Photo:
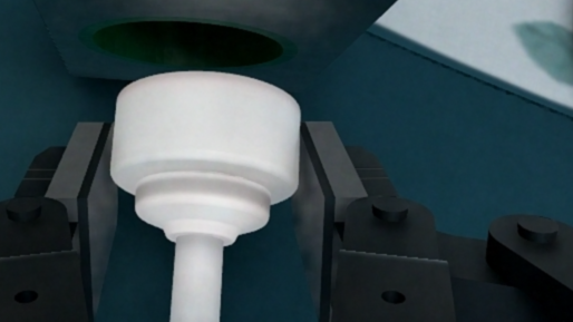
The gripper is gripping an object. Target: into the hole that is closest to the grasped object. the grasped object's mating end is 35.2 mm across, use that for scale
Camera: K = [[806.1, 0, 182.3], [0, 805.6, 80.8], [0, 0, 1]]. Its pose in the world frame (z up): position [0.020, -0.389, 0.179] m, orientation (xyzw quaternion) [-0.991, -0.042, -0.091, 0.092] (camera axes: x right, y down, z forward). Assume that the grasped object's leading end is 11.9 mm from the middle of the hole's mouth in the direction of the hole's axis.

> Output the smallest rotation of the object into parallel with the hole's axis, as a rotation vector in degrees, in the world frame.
[12, 0, 2]
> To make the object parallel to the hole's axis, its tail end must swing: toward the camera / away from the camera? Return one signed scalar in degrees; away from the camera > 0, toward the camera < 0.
13
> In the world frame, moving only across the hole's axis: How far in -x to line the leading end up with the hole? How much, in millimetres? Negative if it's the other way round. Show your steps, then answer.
Move right ≈ -4.7 mm, along [0.98, 0.00, 0.19]
Move away from the camera ≈ 0.2 mm, along [0.19, 0.00, -0.98]
x: -4.7 × 0.98 + 0.2 × 0.19 = -4.6 mm
=> 4.6
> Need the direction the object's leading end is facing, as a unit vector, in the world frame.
[0.04, 0.98, -0.22]
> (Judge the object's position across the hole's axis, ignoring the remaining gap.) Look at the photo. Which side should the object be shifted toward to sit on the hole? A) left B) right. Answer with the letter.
A
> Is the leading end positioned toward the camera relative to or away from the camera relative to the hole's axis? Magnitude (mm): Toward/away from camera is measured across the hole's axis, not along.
toward, 0.2 mm
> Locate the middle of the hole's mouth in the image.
(187, 46)
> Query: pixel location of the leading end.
(208, 107)
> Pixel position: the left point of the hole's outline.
(92, 40)
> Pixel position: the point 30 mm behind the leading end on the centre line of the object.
(198, 264)
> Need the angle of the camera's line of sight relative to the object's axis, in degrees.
68°
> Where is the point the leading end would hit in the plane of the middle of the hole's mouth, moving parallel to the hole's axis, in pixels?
(211, 48)
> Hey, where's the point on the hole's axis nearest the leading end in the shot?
(183, 106)
